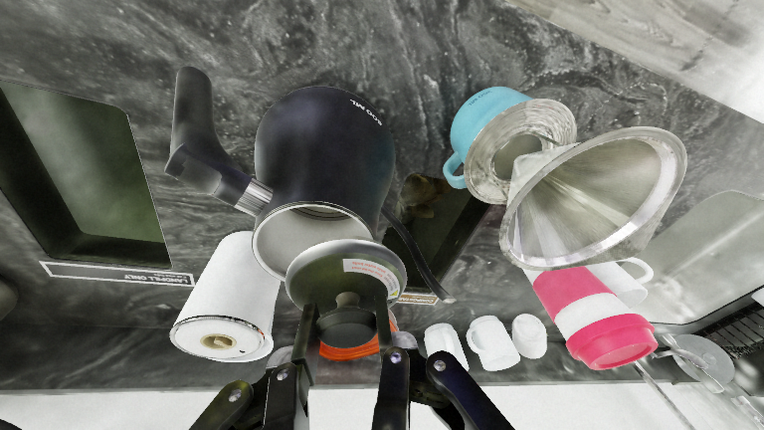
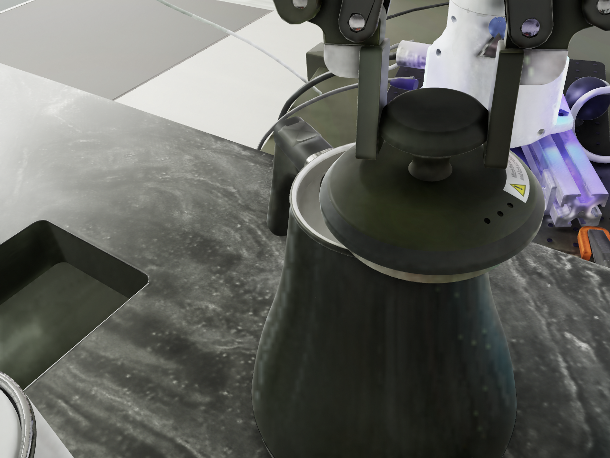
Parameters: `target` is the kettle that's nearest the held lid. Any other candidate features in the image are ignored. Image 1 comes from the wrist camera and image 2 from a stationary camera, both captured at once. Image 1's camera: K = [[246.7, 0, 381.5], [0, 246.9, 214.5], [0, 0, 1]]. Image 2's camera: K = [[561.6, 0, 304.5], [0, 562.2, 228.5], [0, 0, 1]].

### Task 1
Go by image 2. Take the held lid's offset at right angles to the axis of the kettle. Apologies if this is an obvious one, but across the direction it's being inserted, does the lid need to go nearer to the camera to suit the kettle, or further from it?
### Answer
further
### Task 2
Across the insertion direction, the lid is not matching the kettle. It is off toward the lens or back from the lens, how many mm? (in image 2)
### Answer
Toward the lens, 21 mm.
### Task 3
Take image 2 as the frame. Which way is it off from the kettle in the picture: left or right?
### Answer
Right
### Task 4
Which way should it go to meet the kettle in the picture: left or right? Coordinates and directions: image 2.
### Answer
Left
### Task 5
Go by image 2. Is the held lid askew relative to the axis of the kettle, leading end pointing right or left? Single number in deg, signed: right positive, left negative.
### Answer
0
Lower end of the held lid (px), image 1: [348, 270]
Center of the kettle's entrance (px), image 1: [316, 251]
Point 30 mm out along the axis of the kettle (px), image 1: [311, 289]
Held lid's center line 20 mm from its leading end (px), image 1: [347, 294]
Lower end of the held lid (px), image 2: [426, 218]
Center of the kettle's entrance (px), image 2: [385, 189]
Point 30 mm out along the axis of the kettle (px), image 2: [386, 128]
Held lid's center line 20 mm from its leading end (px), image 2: [429, 176]
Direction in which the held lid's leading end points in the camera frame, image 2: [0.08, 0.75, 0.66]
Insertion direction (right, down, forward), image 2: [0.07, 0.75, 0.65]
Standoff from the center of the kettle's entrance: 0.003 m
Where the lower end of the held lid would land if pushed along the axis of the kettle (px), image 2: [425, 224]
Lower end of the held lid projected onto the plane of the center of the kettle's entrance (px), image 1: [348, 267]
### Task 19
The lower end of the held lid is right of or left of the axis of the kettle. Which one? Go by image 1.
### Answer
Right
